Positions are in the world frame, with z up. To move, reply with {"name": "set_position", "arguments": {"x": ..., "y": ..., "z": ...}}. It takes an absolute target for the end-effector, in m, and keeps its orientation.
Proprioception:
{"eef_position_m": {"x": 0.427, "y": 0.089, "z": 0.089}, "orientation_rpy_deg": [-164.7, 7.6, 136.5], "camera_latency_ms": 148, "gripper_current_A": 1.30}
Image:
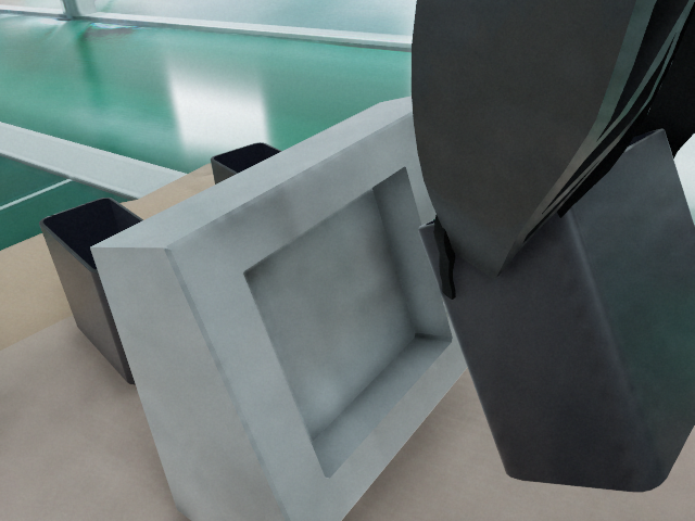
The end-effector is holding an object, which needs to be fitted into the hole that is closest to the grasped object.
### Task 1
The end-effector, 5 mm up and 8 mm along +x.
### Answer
{"name": "set_position", "arguments": {"x": 0.435, "y": 0.089, "z": 0.094}}
